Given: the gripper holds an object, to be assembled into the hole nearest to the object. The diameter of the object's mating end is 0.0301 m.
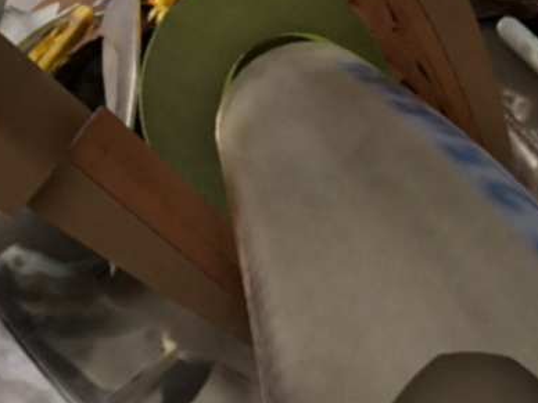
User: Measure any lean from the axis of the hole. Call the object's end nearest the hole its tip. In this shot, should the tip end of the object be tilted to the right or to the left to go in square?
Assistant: It should be tilted to the right.
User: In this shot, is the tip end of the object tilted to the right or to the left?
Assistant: It's tilted to the left.
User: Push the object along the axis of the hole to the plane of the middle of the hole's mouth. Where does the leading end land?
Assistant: (297, 110)
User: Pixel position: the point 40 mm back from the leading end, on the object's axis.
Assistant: (408, 323)
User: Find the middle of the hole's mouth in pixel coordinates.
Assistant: (298, 109)
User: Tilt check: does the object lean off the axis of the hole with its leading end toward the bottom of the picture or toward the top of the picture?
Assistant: Up
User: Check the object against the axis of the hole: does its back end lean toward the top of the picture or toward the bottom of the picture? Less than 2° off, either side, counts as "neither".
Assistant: Down
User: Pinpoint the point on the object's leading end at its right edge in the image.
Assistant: (385, 130)
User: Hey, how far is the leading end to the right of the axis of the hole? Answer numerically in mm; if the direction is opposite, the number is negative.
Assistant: 0
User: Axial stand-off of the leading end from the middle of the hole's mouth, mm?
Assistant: Unclear when looking along the axis: probably 13 to 24 mm. A side view would settle it.
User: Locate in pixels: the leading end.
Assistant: (305, 127)
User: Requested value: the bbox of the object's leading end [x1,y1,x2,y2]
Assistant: [215, 39, 386, 200]
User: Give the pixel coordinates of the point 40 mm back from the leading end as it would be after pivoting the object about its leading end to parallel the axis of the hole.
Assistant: (360, 253)
